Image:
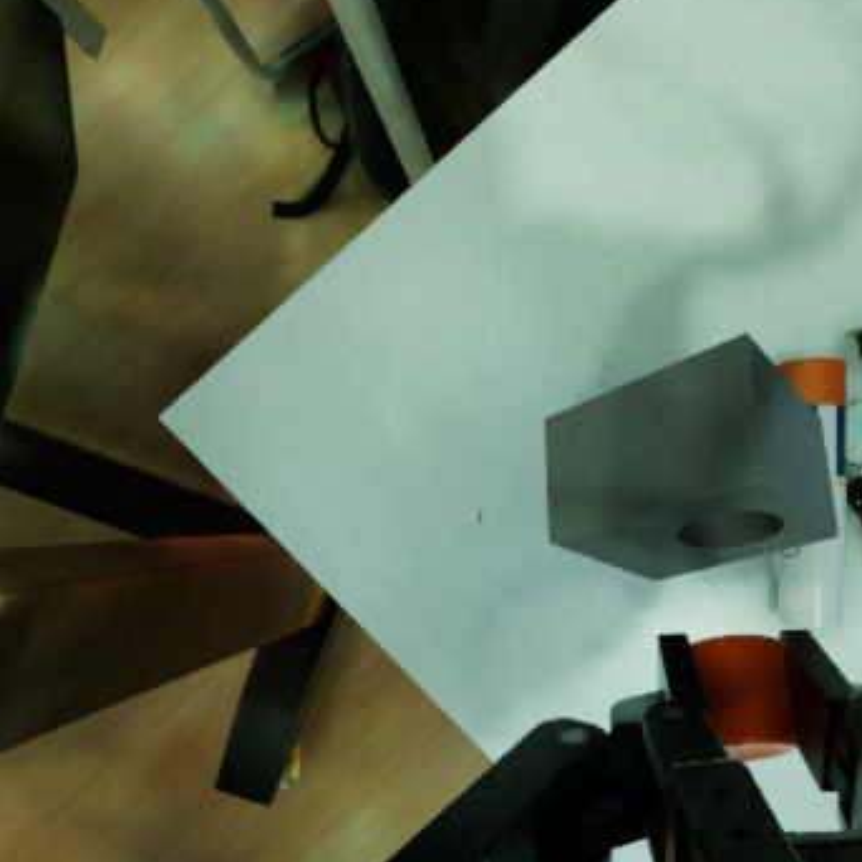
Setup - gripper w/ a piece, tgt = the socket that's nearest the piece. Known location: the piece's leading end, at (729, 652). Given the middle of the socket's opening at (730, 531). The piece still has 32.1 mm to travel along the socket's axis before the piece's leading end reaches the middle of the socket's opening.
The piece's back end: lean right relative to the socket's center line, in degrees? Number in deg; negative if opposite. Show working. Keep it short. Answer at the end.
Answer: Leading end at (729, 652)
20 mm back along its center line: (738, 731)
If it were straight, that would be at (737, 733)
The difference has a component of 1.2 px right
At about 4.17 px/mm, that's 1.2 / 4.17 = 0.3 mm
Its back end leans asin(0.3 / 20) = 1° that way, so its leading end points left
Answer: 1
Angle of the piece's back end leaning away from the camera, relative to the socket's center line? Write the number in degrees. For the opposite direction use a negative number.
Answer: -8
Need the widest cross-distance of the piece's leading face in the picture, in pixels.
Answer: 109 px
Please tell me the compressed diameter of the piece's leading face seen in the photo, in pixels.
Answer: 33 px
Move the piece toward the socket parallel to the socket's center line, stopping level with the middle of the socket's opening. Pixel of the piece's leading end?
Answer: (716, 532)
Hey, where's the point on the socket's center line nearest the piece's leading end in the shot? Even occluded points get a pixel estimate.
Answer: (743, 651)
